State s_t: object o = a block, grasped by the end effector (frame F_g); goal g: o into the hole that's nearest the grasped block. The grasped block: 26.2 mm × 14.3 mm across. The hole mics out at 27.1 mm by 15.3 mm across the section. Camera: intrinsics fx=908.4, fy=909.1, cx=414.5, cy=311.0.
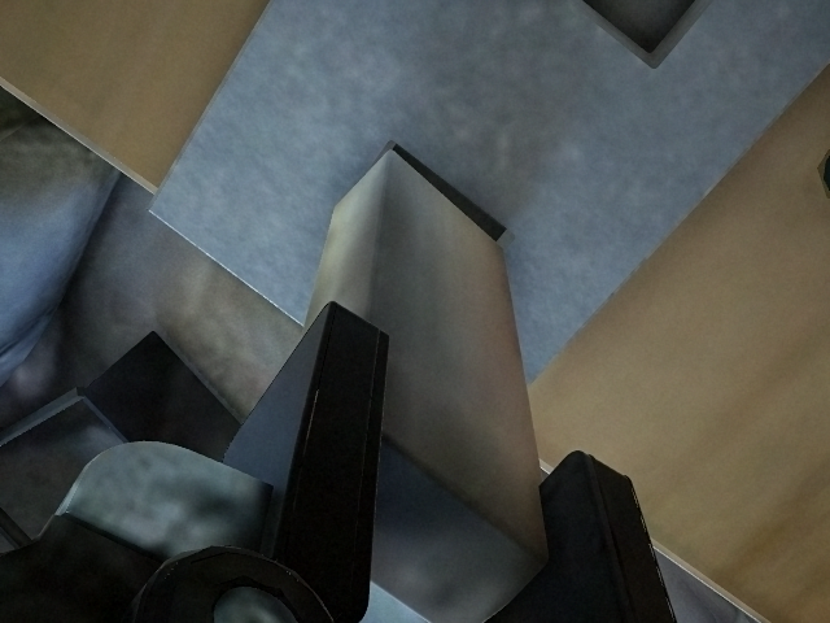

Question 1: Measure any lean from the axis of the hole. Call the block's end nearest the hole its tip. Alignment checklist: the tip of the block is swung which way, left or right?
left
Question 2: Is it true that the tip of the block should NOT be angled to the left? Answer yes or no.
yes
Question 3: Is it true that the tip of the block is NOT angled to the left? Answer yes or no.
no
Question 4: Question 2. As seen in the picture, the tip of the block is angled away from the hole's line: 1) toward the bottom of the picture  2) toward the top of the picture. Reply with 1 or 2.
2
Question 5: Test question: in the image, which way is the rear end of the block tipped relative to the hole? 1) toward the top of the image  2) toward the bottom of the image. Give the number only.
2
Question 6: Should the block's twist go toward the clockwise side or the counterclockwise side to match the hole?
counterclockwise
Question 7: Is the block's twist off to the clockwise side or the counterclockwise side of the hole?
clockwise
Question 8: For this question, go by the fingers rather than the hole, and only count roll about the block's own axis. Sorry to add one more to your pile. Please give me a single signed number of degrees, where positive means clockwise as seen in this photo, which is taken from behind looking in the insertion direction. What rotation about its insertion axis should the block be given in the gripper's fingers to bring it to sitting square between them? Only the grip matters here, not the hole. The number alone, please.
-9.3
